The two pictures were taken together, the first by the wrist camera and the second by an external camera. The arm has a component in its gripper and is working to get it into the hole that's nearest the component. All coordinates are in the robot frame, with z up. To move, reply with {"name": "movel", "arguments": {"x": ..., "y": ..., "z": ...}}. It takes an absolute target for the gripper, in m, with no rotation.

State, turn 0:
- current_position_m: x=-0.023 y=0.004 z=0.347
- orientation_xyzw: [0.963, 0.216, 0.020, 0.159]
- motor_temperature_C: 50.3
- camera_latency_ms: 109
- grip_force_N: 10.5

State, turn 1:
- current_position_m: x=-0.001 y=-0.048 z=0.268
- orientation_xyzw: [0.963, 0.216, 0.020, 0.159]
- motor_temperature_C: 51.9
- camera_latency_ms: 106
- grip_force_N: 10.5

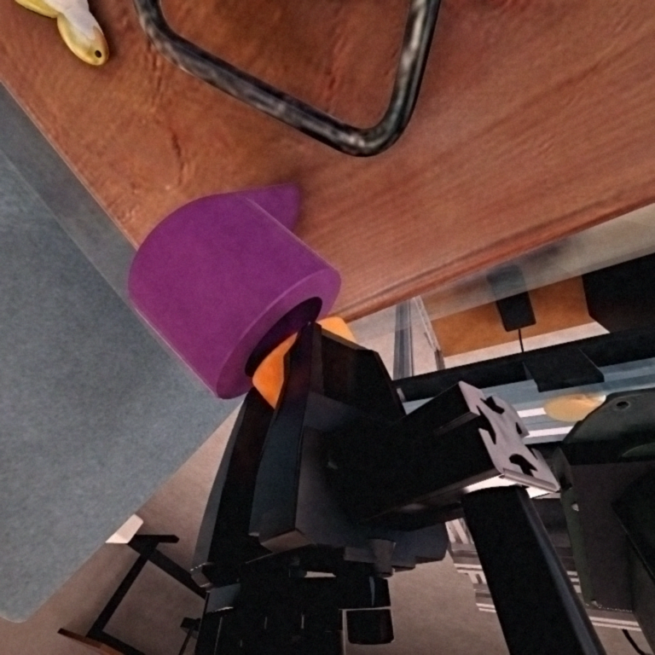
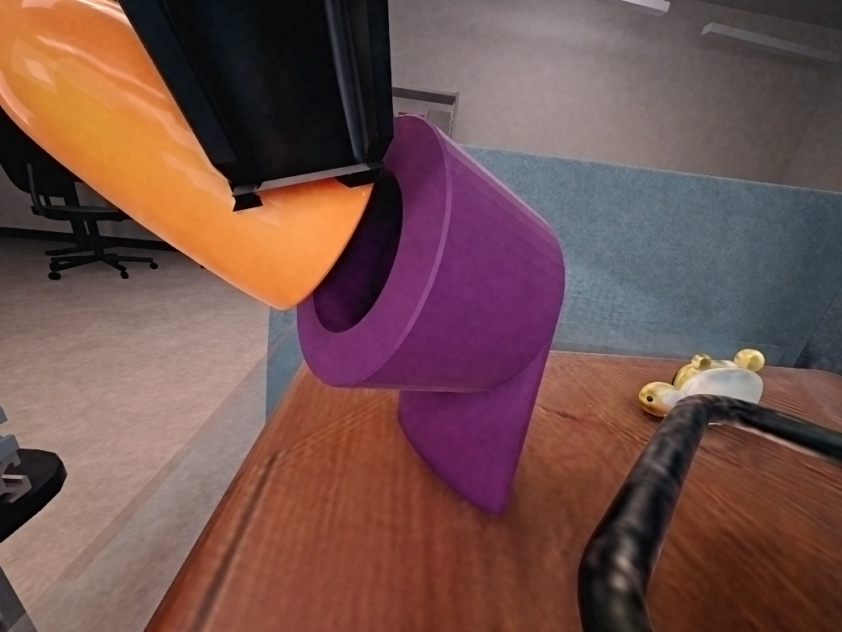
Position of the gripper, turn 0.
x=-0.023 y=0.004 z=0.347
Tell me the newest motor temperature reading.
51.9 C
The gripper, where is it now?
x=-0.001 y=-0.048 z=0.268
